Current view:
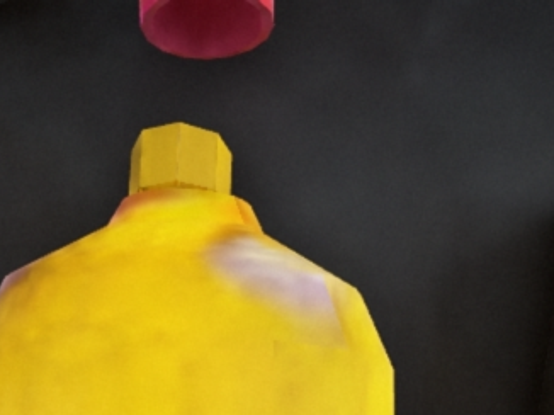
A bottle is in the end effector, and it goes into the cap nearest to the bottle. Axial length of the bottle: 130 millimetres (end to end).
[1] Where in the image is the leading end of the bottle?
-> x=181, y=152

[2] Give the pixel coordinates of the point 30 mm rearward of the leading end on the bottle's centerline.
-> x=172, y=340

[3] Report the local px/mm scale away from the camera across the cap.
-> 3.7

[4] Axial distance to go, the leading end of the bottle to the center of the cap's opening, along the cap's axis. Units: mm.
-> 18 mm

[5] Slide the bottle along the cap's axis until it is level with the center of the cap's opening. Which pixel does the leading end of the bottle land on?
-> x=180, y=34

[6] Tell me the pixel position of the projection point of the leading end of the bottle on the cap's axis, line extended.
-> x=207, y=146

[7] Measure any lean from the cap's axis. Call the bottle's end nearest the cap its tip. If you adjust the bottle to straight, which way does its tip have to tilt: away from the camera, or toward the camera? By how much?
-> Toward the camera, 11.7 degrees

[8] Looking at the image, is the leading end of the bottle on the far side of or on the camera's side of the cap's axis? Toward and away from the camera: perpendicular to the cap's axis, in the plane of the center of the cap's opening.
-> far side

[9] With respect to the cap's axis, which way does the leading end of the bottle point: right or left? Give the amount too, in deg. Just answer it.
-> right, 2.8°

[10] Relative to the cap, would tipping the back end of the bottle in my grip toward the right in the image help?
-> Yes

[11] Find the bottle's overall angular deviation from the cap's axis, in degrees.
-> 12.1°
